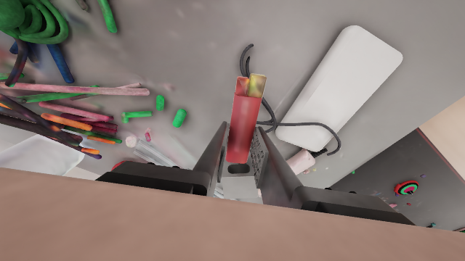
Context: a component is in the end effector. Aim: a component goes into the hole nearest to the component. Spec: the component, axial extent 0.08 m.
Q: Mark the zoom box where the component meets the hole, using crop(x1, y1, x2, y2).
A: crop(180, 100, 300, 220)
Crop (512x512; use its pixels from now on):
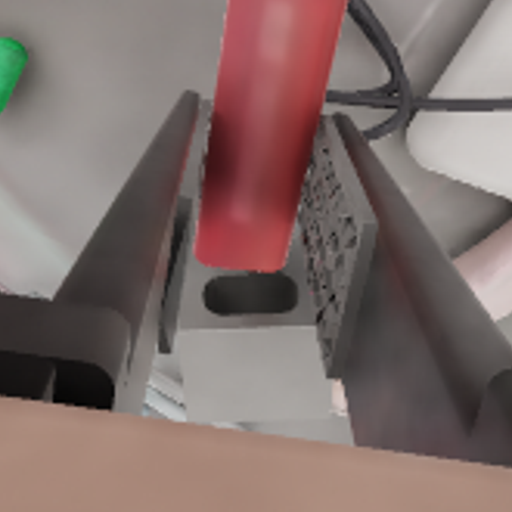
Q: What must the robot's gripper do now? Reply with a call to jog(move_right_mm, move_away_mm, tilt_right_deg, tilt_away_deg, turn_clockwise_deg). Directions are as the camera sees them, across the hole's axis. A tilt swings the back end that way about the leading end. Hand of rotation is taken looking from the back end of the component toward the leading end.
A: jog(2.5, 4.9, -9, 0, 0)
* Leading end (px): [239, 256]
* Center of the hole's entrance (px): [250, 293]
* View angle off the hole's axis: 45 degrees
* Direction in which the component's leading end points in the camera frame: [-0.13, 0.85, 0.51]
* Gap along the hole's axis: 16.8 mm
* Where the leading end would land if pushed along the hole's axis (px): [240, 308]
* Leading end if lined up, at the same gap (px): [249, 241]
